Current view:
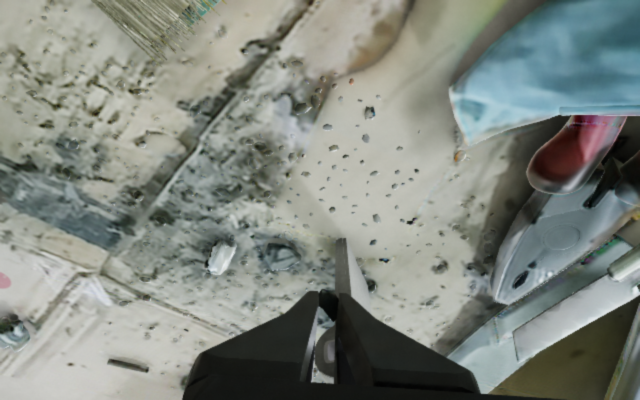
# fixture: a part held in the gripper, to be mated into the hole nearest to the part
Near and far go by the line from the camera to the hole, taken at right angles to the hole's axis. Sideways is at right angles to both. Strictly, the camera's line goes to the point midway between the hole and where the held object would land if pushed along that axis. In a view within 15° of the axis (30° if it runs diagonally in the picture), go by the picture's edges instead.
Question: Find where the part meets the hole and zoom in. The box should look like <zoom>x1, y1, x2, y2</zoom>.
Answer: <zoom>290, 260, 400, 370</zoom>
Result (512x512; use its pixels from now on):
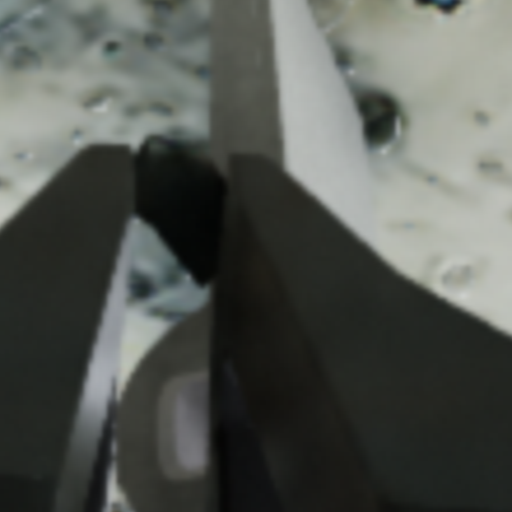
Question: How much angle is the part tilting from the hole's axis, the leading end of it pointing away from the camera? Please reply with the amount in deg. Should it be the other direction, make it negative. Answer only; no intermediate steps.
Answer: -9
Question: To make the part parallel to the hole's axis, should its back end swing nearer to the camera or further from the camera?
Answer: nearer
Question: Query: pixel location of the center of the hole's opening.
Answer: [255, 411]
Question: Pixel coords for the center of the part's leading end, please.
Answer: [215, 278]
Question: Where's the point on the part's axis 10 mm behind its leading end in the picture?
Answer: [160, 168]
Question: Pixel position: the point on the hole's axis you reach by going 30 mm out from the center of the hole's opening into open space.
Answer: [107, 136]
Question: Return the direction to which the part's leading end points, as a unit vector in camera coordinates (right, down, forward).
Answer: [0.36, 0.79, 0.49]
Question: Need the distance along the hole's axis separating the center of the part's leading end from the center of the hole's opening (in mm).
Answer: 13.8
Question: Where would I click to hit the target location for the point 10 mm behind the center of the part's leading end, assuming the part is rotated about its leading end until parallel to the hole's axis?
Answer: [165, 184]
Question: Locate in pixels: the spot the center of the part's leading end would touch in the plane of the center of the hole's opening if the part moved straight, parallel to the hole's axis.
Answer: [278, 398]
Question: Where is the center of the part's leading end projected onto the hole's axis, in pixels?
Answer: [191, 291]
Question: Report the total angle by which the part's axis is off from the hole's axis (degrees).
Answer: 9
